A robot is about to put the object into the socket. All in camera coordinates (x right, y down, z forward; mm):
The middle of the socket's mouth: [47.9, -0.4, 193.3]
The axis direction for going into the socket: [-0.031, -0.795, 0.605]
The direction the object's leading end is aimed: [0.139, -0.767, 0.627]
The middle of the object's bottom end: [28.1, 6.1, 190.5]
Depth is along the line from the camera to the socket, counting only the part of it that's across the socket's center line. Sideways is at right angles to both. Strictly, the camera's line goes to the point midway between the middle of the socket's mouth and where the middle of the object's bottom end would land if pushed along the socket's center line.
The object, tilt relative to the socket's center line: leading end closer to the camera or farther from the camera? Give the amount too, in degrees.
4 degrees farther
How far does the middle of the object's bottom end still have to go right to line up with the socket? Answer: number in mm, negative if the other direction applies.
19.7
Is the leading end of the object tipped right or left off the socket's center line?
right
